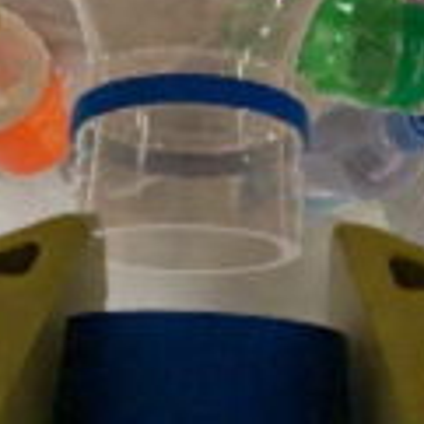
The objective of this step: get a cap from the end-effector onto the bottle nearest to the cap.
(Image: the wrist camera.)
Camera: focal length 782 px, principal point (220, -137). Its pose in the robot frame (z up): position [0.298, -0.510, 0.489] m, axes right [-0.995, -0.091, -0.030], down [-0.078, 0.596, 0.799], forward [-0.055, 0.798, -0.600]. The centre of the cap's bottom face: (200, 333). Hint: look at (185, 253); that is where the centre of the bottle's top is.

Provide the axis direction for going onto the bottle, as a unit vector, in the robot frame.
[0.00, 0.00, -1.00]
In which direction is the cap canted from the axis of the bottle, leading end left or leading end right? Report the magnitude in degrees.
1° right
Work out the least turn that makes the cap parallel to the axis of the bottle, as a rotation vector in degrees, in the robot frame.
[0, -1, 0]
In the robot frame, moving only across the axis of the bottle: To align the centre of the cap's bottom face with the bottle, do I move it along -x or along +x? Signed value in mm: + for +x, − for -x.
1.6
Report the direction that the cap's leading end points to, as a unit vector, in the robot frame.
[-0.01, 0.01, -1.00]
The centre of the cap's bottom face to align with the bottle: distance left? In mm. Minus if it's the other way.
1.9
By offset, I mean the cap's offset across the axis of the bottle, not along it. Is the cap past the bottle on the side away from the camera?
No
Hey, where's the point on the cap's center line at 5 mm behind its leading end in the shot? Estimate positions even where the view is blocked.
(197, 395)
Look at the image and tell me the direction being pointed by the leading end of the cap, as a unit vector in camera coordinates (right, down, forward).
[0.04, -0.79, 0.61]
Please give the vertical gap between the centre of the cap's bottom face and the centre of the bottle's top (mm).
7.8
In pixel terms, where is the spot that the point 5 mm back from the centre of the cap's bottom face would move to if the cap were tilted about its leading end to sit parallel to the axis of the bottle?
(198, 395)
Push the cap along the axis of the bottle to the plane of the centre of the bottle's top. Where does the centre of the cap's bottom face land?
(204, 244)
